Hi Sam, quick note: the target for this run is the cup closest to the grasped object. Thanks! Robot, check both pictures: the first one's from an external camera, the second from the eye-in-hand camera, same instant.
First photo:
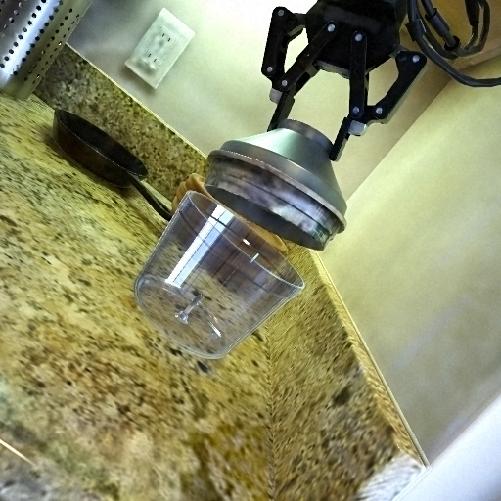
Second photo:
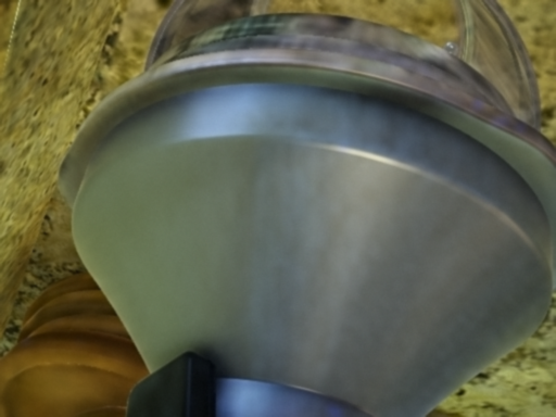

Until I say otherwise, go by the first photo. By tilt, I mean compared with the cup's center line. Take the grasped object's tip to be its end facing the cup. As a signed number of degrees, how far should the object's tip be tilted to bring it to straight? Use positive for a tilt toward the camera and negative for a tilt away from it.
-15°
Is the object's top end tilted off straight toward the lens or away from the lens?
Away from the lens, 15 degrees.
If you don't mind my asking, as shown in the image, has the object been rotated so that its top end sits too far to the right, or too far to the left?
Its top end sits 11° too far to the left.
